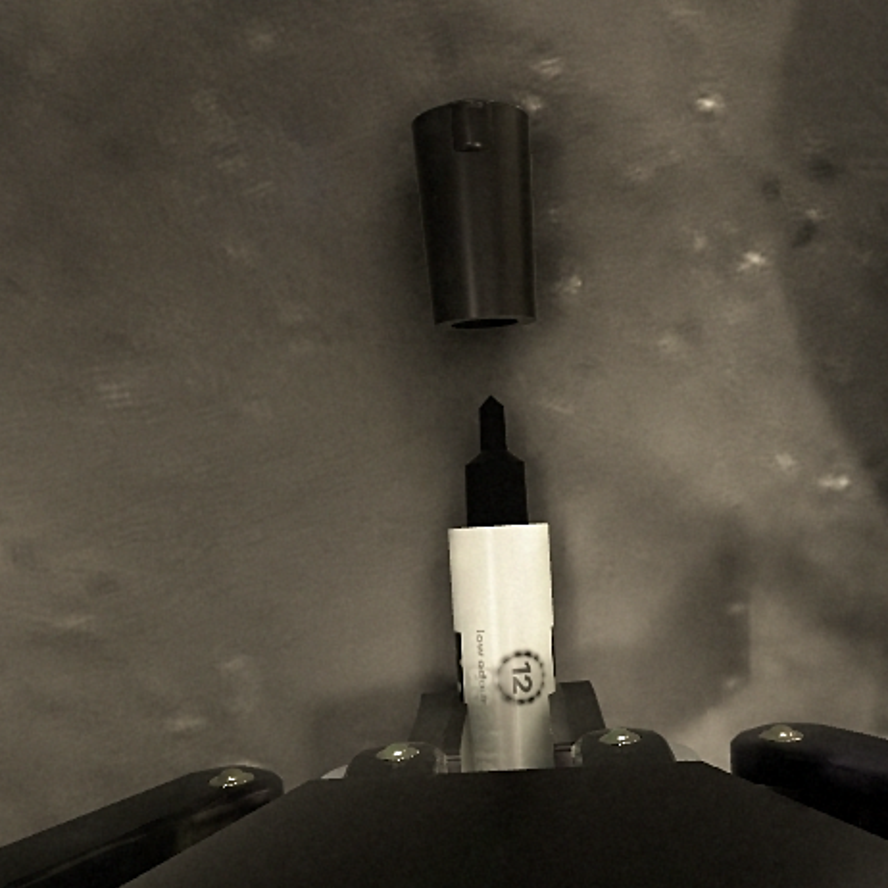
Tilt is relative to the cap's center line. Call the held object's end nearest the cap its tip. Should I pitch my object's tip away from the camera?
No.
